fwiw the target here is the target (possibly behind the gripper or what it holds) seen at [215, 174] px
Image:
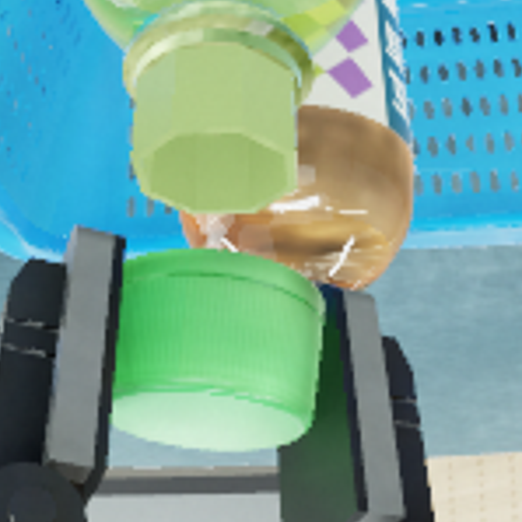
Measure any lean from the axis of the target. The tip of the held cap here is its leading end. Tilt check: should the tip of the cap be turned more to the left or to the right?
left

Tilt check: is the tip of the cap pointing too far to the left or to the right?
right

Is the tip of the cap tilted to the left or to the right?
The tip is tilted to the right.

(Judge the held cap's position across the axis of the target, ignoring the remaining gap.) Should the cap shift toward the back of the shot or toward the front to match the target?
Toward the front

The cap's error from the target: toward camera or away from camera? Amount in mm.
Away from camera, 3 mm.

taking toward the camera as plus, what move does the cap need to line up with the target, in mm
+3 mm
